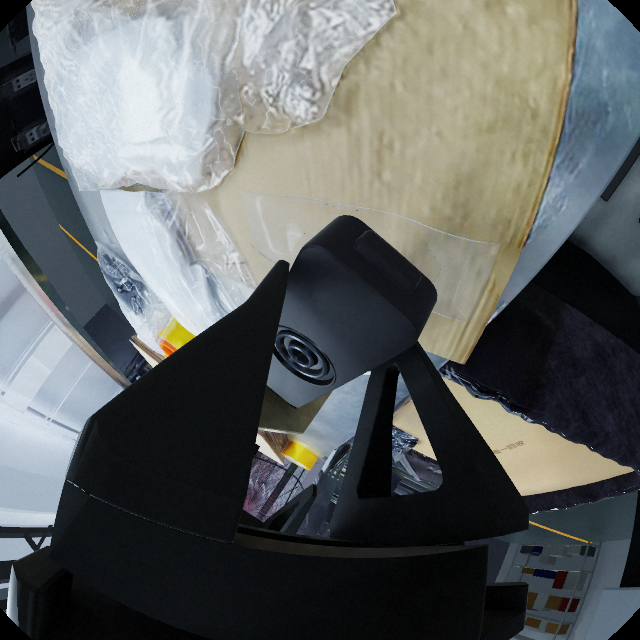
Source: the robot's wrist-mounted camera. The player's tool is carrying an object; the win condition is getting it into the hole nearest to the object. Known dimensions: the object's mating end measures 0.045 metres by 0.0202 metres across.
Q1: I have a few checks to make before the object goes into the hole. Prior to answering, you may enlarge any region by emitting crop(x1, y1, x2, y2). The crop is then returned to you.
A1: crop(190, 210, 420, 440)
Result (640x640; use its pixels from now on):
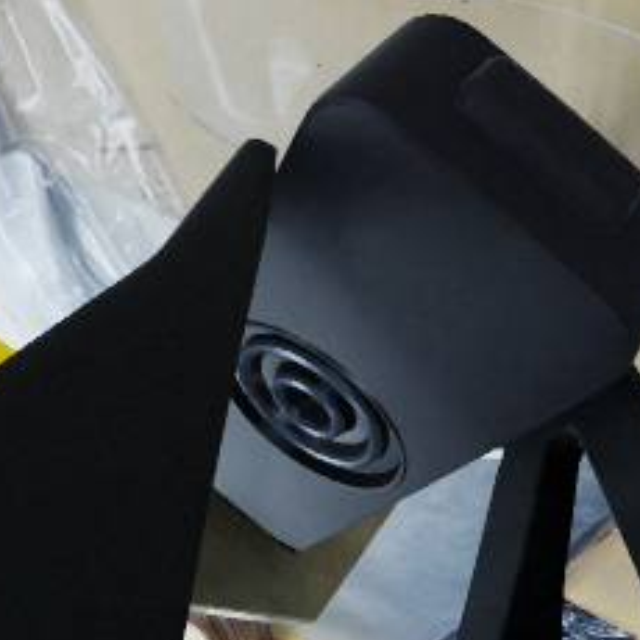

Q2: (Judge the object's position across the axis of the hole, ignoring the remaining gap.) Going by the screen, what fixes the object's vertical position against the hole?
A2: Bring it higher

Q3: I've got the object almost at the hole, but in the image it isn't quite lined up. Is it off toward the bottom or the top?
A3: bottom

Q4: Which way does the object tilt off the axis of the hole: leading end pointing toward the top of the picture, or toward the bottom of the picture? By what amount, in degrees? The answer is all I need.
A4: Down, 1.0°

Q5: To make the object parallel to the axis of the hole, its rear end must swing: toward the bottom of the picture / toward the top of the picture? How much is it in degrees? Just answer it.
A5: Down, 1.0°

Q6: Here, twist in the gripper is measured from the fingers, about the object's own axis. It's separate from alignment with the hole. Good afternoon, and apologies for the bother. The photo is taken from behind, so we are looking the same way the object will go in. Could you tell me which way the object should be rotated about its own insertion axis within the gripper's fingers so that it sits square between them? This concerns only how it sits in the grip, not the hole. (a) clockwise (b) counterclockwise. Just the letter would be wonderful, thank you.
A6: b

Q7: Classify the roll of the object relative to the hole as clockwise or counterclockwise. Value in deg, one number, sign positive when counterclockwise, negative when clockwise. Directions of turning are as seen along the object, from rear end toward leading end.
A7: -0.7

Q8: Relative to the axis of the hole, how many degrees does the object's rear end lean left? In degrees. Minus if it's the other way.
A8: 0.1

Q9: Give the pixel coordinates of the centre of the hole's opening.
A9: (246, 460)

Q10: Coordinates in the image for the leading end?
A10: (246, 463)

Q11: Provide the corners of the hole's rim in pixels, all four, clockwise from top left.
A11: (200, 365), (346, 487), (295, 556), (142, 430)

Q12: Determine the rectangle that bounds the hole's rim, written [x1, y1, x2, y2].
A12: [142, 365, 346, 556]

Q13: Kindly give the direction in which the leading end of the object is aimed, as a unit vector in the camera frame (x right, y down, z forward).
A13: [-0.36, 0.41, 0.84]

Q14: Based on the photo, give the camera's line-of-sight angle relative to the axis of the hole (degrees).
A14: 19.0°

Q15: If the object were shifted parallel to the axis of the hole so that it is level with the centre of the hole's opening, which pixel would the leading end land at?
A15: (239, 470)
